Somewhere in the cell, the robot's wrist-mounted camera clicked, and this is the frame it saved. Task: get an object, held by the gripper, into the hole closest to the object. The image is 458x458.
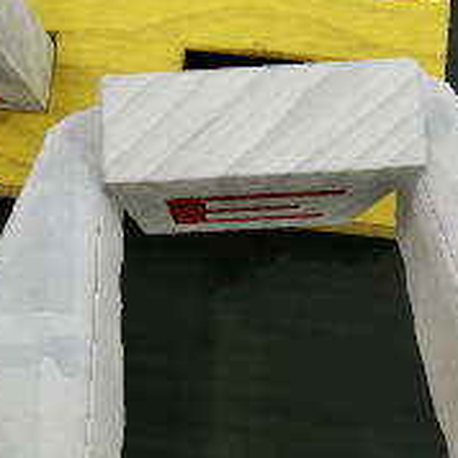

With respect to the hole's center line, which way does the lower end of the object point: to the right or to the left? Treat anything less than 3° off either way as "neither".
neither
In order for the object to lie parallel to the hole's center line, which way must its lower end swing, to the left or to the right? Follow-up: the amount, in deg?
0.5° right
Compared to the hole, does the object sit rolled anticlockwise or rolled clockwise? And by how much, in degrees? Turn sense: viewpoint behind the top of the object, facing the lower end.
9.4° anticlockwise
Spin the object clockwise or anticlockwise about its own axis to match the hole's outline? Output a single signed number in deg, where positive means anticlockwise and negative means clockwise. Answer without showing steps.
-9.4
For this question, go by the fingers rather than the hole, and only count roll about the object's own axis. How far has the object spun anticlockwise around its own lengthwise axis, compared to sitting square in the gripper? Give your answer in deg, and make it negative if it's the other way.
-0.3
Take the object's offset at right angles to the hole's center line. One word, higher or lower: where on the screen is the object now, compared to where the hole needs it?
lower
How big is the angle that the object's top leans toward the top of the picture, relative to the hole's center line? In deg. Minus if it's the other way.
-0.6
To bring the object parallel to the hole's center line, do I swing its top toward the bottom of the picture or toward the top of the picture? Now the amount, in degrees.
0.6° up
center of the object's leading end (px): [245, 192]
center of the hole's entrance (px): [285, 95]
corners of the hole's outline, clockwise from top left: [182, 44], [397, 64], [391, 148], [173, 126]
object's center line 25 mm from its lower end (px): [250, 167]
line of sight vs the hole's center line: 14.5°
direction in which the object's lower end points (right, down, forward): [0.05, 0.15, 0.99]
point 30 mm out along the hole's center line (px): [298, 42]
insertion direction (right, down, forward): [0.06, 0.16, 0.98]
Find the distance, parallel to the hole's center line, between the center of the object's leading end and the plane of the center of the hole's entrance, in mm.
Can't tell exactly from nearly end-on: roughly 0 to 14 mm. A side view would settle it.
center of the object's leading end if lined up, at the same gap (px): [286, 91]
